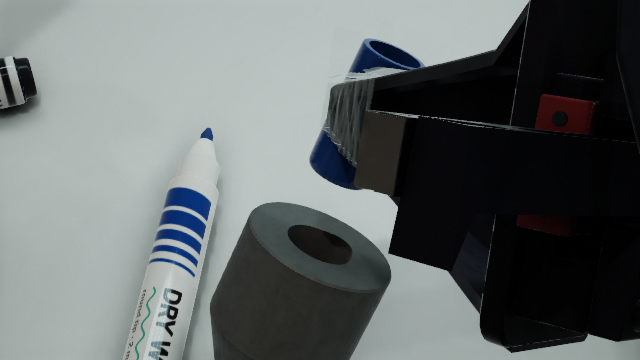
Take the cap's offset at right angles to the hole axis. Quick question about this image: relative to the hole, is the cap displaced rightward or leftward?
It's displaced leftward.
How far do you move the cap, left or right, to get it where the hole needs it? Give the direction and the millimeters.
3 mm right
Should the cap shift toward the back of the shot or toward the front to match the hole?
Toward the back
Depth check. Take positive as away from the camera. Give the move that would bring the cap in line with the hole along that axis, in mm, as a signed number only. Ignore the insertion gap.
+5
